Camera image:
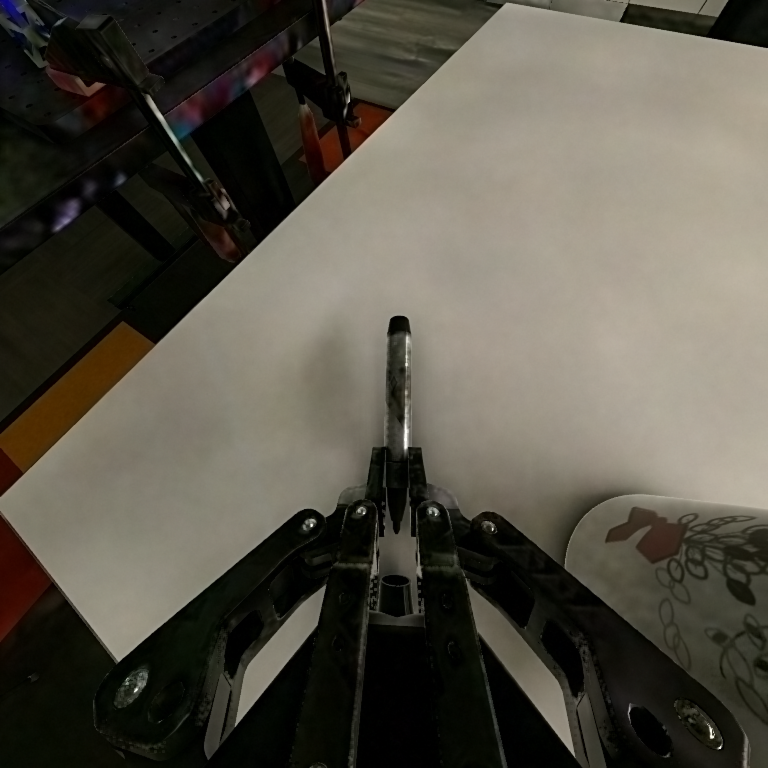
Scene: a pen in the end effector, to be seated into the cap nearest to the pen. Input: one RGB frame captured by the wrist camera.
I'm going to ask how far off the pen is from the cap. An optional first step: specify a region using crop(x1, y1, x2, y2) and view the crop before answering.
crop(320, 460, 480, 620)
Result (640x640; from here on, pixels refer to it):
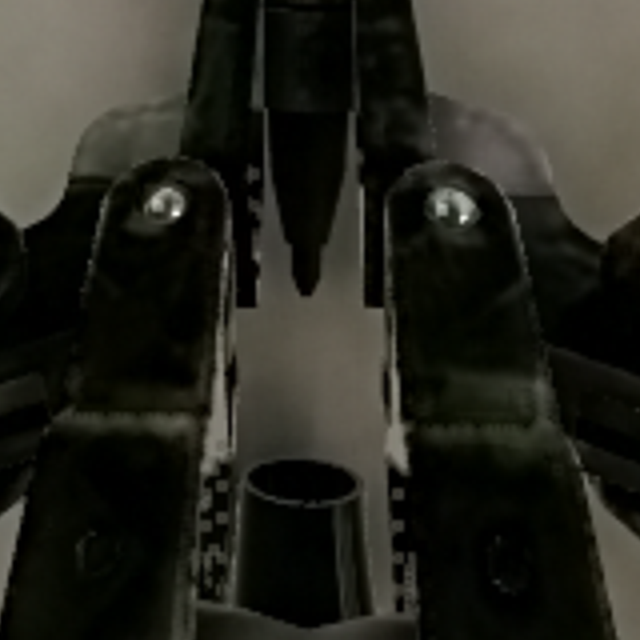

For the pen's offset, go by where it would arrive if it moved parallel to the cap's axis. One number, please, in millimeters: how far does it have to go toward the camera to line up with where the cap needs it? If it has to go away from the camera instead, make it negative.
-4.5 mm

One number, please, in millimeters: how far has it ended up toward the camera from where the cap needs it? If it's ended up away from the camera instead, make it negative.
+4.5 mm

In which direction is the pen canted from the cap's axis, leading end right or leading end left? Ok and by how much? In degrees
0 degrees

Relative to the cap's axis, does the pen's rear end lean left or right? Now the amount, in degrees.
0 degrees

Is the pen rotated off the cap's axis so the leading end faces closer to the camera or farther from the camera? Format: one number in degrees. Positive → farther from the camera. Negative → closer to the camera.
8

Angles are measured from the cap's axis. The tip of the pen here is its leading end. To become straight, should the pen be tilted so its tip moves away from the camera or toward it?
It should be tilted so its tip moves toward the camera.

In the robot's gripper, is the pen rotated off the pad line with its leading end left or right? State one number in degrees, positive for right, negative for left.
-1

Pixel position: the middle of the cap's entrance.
(301, 480)

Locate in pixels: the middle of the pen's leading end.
(306, 297)

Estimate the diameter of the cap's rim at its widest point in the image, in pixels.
108 px

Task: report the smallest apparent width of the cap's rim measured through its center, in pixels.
42 px

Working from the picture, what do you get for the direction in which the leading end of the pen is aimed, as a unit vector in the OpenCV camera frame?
[-0.03, 0.98, -0.22]

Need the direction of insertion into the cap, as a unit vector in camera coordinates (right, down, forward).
[-0.04, 0.94, -0.34]

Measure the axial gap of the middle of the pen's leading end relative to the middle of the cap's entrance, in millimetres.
21.1 mm

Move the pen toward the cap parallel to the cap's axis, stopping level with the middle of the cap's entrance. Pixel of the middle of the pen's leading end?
(301, 494)
